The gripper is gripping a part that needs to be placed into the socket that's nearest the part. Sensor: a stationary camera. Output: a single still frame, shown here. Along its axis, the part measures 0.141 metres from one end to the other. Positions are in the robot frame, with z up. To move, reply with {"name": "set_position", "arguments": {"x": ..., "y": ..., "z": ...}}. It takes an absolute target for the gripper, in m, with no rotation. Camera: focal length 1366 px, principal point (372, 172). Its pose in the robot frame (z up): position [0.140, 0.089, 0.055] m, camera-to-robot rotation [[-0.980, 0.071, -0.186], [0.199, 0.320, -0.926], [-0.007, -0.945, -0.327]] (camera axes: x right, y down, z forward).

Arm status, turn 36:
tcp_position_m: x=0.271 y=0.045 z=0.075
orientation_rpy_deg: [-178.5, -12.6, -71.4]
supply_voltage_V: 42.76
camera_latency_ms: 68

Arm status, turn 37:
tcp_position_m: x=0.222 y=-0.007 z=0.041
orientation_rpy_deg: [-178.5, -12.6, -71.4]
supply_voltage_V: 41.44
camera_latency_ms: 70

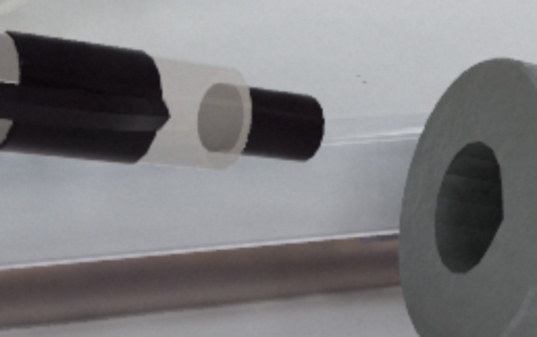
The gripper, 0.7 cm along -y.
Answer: {"name": "set_position", "arguments": {"x": 0.222, "y": -0.014, "z": 0.041}}
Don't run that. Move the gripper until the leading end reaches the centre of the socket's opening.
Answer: {"name": "set_position", "arguments": {"x": 0.204, "y": -0.007, "z": 0.031}}
